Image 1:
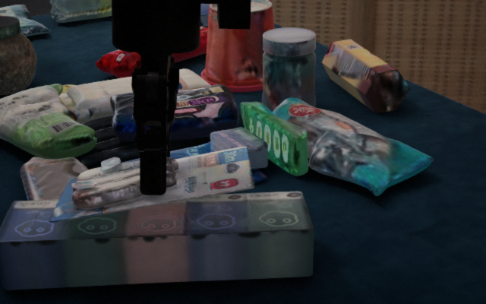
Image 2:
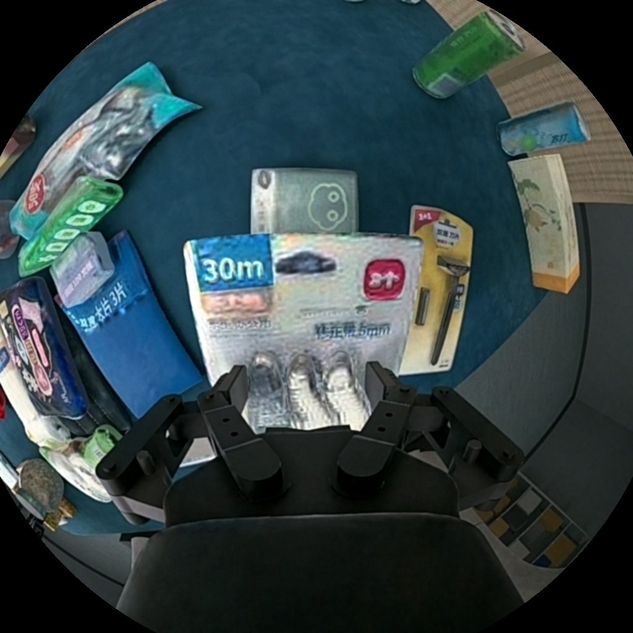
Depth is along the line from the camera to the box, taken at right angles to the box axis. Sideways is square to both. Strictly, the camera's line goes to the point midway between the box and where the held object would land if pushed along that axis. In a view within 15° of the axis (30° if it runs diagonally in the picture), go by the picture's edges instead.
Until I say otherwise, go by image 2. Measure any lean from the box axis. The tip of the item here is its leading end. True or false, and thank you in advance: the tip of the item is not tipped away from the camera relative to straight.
True
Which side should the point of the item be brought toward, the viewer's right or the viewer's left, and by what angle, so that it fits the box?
The viewer's left, 12°
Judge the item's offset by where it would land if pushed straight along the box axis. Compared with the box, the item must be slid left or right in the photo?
Right
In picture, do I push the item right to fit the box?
Yes
